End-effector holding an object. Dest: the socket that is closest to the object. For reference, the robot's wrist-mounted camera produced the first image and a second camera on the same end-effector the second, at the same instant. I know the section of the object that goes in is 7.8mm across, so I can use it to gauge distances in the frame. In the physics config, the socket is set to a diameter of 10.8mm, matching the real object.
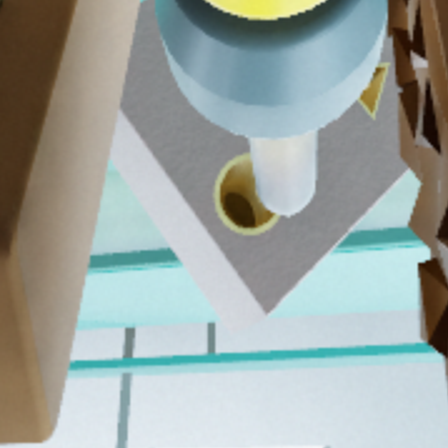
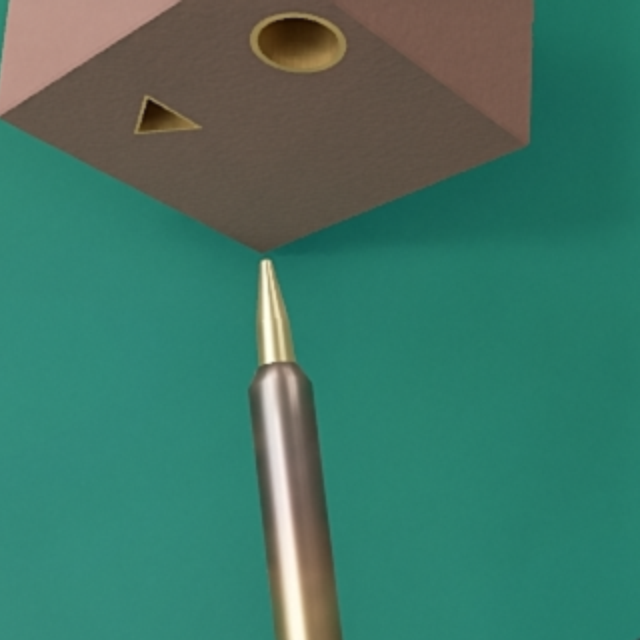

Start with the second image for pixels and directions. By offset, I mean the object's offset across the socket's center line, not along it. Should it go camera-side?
No.

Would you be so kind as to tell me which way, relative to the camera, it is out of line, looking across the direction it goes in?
Toward the camera

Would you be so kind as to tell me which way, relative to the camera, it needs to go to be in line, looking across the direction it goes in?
Away from the camera

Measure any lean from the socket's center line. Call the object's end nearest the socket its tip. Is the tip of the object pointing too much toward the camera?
Yes

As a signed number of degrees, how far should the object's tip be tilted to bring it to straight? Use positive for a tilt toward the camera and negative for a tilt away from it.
-3°

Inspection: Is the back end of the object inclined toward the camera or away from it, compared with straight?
The back end is inclined 3° away from the camera.

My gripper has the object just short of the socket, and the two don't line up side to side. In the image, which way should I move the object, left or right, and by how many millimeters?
Right, 2.1 mm

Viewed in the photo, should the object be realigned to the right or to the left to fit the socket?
Right

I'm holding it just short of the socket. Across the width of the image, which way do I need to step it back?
To the right.

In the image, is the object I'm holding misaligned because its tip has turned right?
No

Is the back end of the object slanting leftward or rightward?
It slants rightward.

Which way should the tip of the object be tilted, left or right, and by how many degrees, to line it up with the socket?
Right, 10 degrees
